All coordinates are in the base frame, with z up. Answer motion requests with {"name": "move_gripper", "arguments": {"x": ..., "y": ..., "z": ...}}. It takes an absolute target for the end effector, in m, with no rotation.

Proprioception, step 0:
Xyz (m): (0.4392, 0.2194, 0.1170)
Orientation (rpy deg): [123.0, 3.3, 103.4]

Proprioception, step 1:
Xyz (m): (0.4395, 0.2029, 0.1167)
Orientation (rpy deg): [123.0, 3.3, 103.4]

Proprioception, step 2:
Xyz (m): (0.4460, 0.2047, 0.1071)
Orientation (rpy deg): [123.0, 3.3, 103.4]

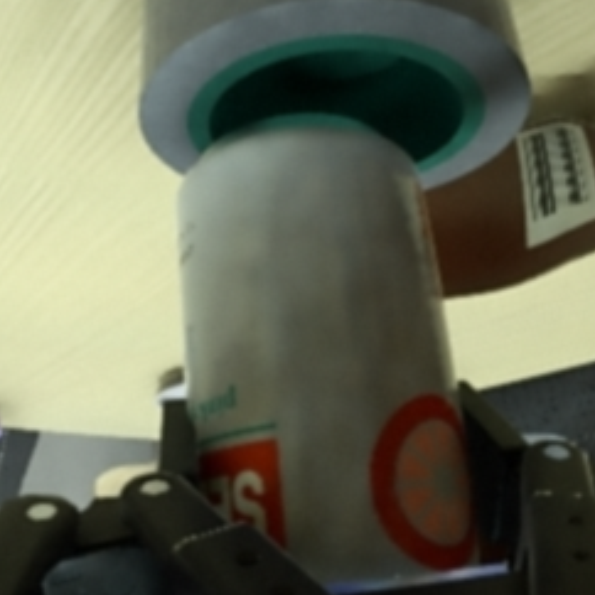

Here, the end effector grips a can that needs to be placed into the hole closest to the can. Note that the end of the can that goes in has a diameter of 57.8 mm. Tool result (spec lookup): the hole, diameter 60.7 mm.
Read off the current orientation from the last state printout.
[123.0, 3.3, 103.4]
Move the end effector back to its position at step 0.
{"name": "move_gripper", "arguments": {"x": 0.4392, "y": 0.2194, "z": 0.1170}}
